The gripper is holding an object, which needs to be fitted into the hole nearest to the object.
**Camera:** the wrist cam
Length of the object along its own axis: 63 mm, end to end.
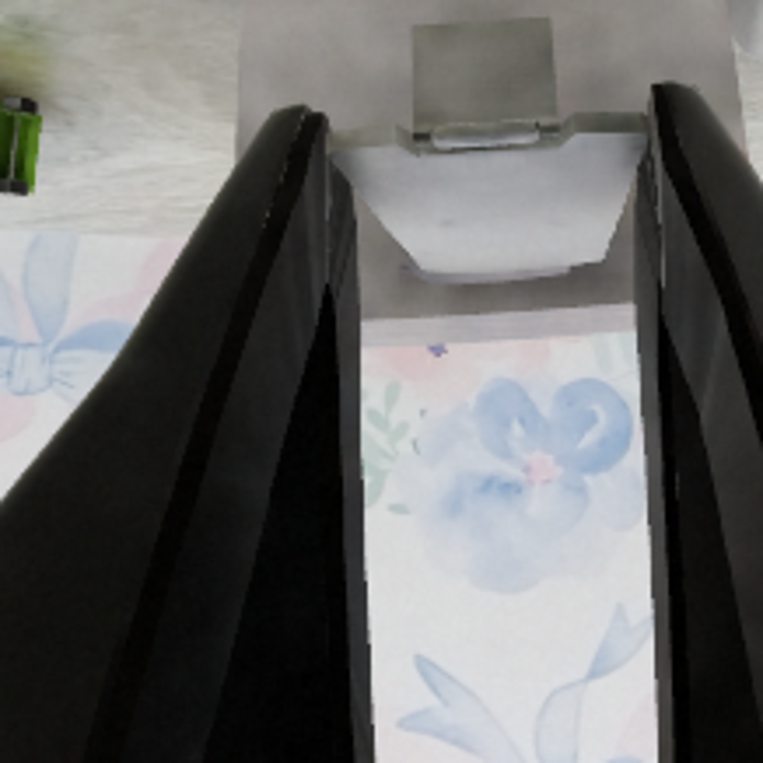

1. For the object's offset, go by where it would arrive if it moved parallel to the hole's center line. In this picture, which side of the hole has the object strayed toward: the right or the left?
It has strayed toward the right.
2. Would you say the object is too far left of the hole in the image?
No
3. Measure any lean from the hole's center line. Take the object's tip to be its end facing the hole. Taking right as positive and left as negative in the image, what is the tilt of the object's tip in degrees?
-6°
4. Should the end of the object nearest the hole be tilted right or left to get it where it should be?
right
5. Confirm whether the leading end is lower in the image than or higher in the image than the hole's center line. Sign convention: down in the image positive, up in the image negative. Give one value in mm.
0.9
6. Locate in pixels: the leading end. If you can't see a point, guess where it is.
(512, 261)
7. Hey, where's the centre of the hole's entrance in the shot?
(482, 269)
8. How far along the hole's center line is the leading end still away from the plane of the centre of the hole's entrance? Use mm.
Unclear from nearly end-on: probably 4 to 19 mm. A look from the side would help.
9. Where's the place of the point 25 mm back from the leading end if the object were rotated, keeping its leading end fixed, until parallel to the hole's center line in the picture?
(483, 230)
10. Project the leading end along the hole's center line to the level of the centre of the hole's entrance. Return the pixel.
(523, 274)
